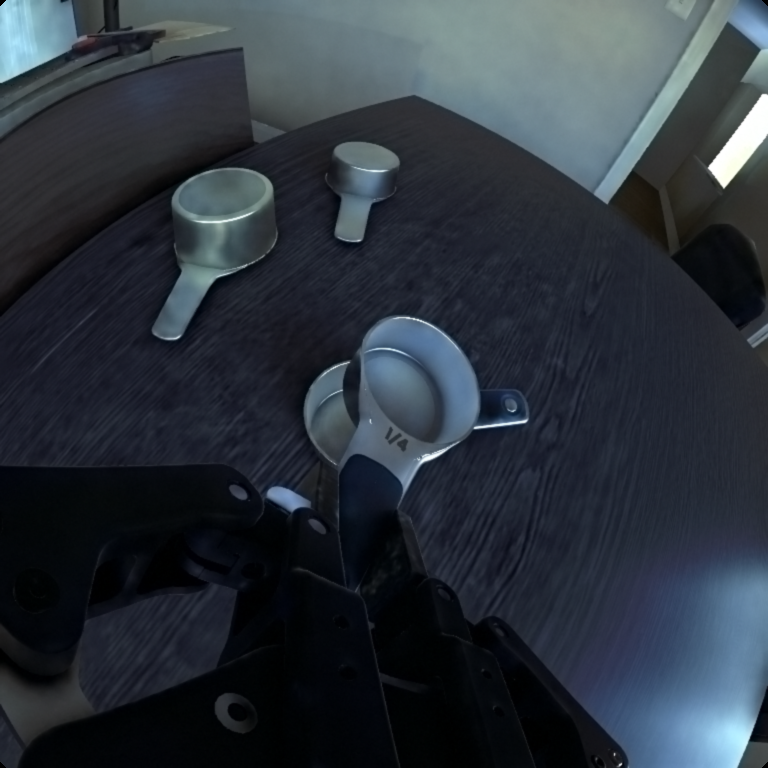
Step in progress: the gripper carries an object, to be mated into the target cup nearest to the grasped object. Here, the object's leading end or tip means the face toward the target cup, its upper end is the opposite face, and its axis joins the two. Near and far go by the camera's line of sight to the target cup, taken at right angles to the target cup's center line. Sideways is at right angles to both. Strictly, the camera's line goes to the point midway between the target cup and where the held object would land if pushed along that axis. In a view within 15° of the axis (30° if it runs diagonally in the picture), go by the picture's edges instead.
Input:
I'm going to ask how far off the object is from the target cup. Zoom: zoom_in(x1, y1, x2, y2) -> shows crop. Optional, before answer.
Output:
zoom_in(220, 290, 490, 560)
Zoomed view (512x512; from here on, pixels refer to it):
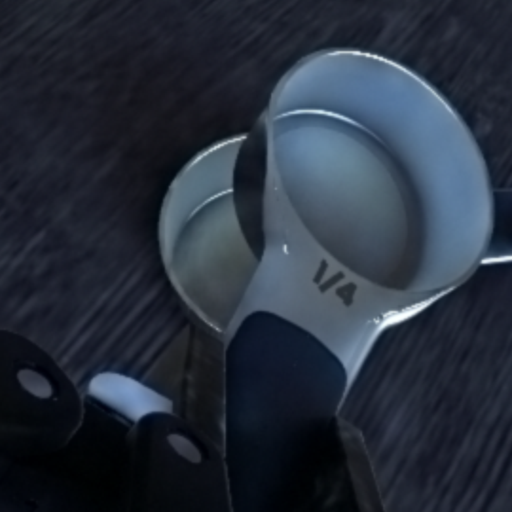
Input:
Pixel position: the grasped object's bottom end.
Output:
[333, 207]
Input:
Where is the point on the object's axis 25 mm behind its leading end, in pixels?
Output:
[391, 163]
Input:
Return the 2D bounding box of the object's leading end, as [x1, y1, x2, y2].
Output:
[230, 109, 422, 316]
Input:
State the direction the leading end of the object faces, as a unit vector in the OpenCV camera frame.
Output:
[-0.49, 0.41, 0.77]
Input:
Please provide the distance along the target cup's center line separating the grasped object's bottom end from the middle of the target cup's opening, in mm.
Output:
27.7 mm
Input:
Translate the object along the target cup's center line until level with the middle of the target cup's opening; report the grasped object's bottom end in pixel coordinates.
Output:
[308, 249]
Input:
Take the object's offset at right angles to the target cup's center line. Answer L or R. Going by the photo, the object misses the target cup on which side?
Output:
R
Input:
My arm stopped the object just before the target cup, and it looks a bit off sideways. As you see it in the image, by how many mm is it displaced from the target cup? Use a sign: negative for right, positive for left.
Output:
-9.8 mm
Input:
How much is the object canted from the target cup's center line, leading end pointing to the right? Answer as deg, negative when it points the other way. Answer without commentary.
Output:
-14.9
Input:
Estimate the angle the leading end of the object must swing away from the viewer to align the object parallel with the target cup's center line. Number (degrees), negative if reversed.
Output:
+7.3
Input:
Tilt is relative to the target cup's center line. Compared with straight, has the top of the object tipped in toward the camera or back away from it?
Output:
It has tipped 7.3 degrees back away from the camera.
